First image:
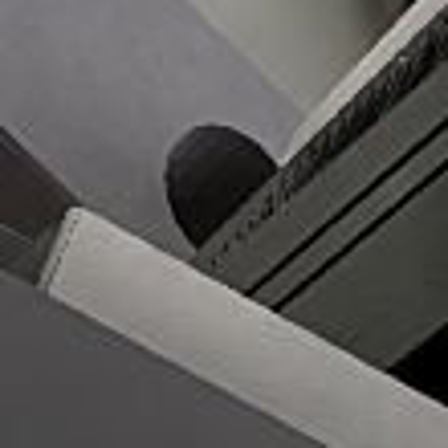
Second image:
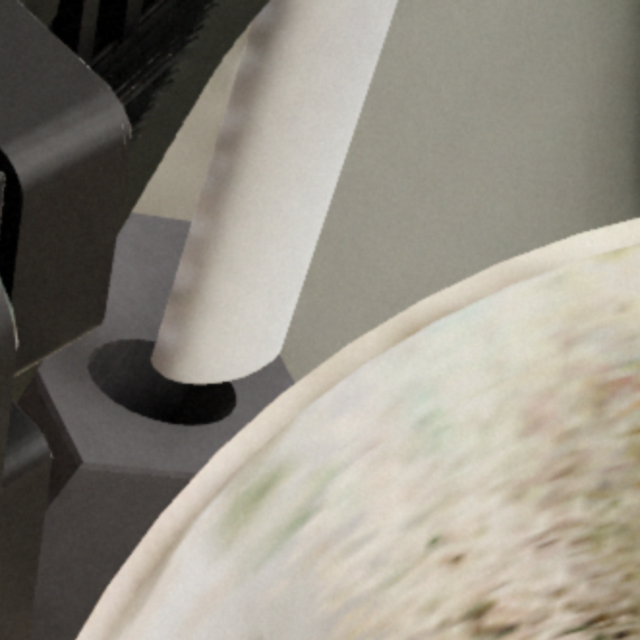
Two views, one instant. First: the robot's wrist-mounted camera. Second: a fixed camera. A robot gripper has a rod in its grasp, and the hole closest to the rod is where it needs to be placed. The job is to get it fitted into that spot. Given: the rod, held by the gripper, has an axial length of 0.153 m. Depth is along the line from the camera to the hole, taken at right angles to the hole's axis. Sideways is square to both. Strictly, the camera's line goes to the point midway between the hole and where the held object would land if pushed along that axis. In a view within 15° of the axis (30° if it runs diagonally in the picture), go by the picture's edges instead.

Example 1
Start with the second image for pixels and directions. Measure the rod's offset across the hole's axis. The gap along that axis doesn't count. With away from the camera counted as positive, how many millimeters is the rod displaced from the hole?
-2.1 mm
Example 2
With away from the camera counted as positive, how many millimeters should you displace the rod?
2.1 mm
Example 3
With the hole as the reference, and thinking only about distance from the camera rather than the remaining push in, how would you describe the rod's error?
Closer to the camera than the target
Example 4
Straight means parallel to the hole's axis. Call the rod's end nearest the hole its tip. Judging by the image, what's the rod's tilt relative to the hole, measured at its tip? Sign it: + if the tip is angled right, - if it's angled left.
14°
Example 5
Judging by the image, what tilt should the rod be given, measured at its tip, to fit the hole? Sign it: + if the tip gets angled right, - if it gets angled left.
-14°
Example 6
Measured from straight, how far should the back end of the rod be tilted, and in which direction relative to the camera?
14°, away from the camera
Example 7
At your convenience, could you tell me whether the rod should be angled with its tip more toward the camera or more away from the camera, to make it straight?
Toward
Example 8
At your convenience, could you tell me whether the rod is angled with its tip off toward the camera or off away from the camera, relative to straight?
Away
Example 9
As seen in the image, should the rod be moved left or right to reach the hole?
Left
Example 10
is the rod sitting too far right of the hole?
yes
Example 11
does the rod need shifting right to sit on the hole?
no
